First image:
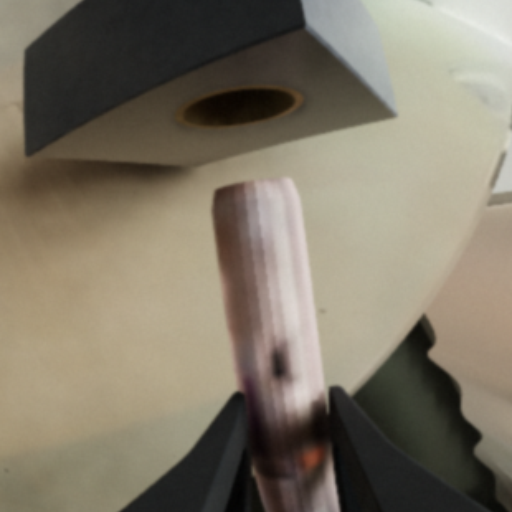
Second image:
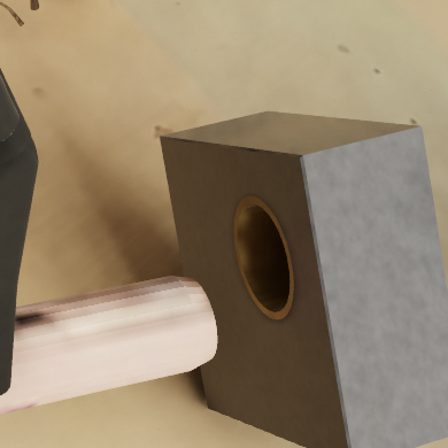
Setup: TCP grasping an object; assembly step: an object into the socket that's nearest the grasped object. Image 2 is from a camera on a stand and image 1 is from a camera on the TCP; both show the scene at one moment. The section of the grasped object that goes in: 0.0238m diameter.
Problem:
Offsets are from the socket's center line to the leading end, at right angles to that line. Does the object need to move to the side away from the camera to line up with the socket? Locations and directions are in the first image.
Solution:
No

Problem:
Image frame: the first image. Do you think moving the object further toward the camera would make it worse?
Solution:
No
